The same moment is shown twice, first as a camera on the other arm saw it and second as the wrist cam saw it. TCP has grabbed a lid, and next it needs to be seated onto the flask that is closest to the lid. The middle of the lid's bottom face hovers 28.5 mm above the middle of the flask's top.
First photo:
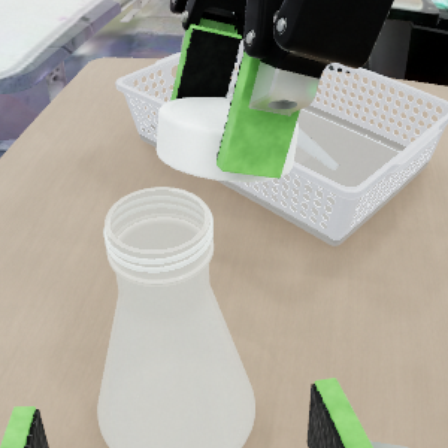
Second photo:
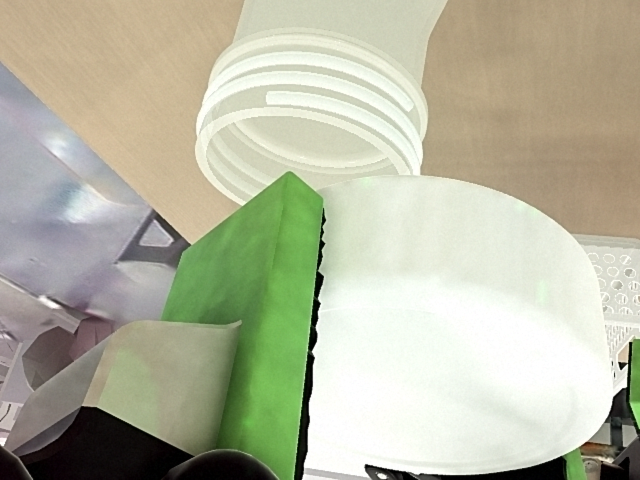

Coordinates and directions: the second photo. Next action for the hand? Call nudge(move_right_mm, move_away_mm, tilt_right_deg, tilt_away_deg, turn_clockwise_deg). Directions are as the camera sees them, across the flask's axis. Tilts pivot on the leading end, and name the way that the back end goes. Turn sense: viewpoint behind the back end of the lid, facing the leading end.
nudge(-23.5, 16.6, 1, 15, 0)
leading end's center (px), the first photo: (224, 157)
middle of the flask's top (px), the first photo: (157, 217)
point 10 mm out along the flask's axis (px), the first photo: (155, 198)
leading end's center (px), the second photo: (414, 296)
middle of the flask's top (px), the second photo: (302, 176)
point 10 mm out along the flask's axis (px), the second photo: (293, 218)
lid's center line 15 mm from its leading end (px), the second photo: (405, 379)
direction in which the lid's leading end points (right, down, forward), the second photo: [0.18, -0.75, 0.64]
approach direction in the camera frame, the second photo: [0.17, -0.89, 0.42]
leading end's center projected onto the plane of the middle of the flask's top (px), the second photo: (431, 149)
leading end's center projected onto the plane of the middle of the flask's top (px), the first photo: (224, 213)
